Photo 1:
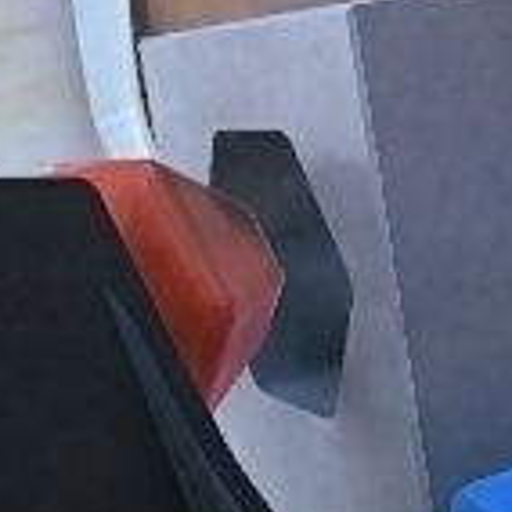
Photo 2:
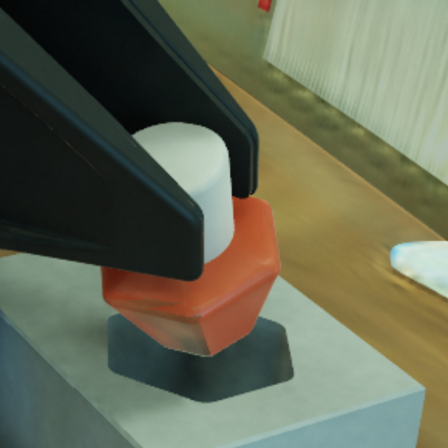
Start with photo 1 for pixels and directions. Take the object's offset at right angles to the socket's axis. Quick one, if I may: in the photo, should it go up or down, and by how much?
Down, 1 mm
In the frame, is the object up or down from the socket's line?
It's up from the line in the frame.
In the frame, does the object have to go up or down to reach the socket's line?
It has to go down in the frame.
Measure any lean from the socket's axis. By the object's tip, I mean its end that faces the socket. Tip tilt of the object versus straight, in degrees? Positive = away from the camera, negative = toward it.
+21°
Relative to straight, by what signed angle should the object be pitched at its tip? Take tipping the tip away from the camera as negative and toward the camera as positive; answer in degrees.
+21°
